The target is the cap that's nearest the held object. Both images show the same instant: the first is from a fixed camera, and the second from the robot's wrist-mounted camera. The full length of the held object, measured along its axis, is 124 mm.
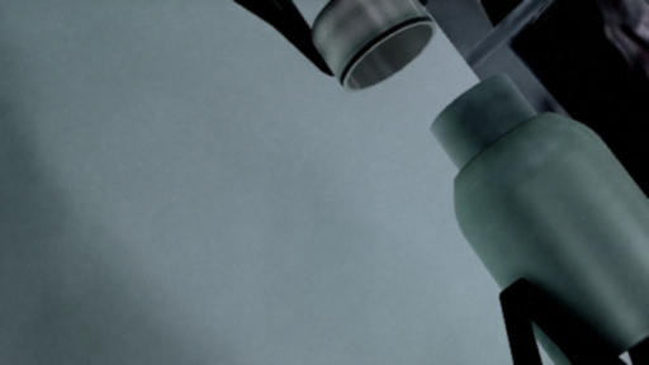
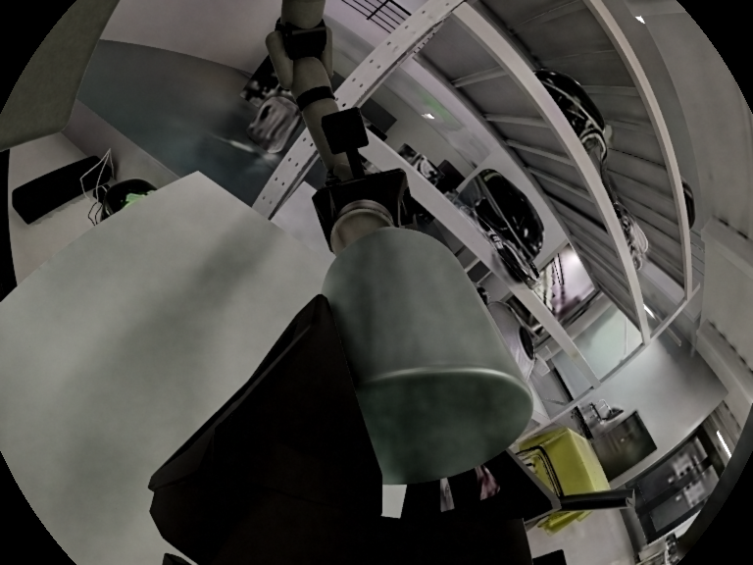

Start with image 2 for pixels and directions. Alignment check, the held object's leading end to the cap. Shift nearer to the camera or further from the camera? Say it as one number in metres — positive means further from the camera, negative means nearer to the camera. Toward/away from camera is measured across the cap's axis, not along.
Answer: 0.0047

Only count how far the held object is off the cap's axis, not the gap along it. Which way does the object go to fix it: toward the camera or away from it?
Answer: Away from the camera, 4.7 mm.
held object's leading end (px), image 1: (469, 103)
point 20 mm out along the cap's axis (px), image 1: (413, 91)
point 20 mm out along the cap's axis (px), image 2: (363, 251)
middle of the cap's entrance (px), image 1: (390, 57)
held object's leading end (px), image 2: (388, 258)

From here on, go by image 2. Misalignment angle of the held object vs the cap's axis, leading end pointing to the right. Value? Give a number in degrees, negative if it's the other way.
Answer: -1.0

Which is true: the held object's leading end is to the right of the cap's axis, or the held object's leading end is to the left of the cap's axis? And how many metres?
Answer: right, 0.0168 m
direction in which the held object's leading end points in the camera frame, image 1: [-0.54, -0.80, 0.27]

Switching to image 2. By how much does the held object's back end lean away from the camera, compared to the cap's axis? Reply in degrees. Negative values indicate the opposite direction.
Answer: -0.4
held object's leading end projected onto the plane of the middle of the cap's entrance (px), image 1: (419, 33)
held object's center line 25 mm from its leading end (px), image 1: (502, 148)
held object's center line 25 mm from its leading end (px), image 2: (391, 277)
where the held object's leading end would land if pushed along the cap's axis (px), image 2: (385, 234)
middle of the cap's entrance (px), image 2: (363, 240)
